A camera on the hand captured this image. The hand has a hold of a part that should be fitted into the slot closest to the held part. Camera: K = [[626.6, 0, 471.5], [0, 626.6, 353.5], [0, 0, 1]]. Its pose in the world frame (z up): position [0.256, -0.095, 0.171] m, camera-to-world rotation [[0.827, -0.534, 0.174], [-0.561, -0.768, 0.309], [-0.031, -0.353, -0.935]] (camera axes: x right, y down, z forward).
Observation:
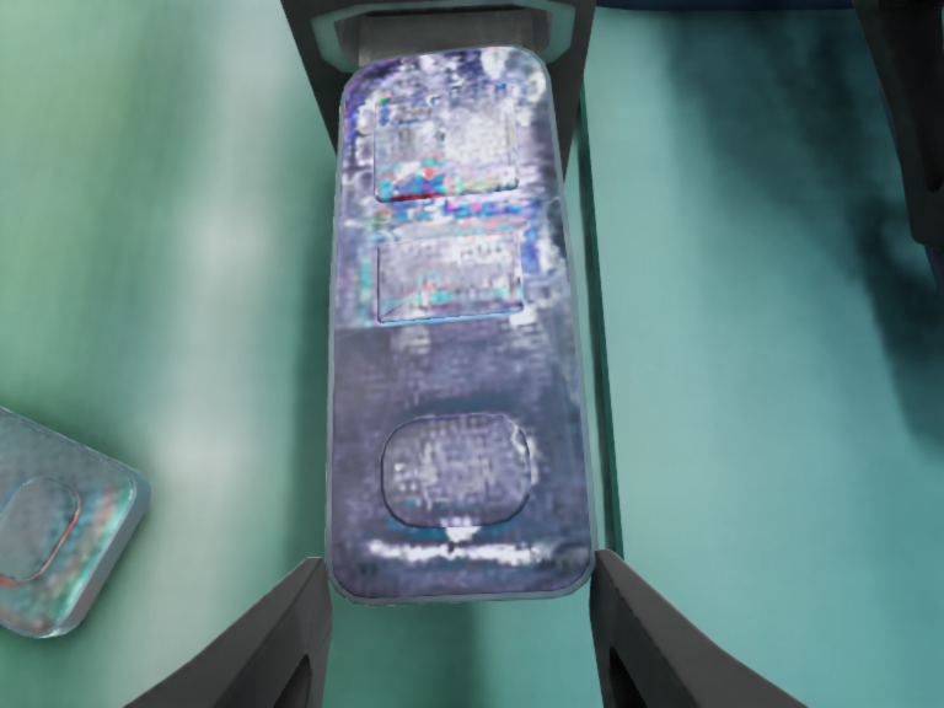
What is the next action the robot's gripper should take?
Roll the part 5° clockwise, as seen from its tail end. Then guide it straight in.
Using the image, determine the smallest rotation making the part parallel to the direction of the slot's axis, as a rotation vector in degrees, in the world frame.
[-1, 1, -1]
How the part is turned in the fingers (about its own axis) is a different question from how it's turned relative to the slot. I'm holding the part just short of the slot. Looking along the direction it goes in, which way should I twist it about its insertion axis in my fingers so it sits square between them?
Clockwise
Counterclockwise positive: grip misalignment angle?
+6°
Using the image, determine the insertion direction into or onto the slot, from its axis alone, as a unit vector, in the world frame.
[0.54, 0.84, 0.00]
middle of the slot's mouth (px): (444, 37)
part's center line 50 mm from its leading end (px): (451, 256)
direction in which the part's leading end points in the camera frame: [-0.04, -0.94, 0.33]
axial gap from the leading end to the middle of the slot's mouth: 8.7 mm
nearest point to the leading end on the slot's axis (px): (444, 65)
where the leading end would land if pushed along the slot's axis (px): (444, 35)
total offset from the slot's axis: 0.6 mm
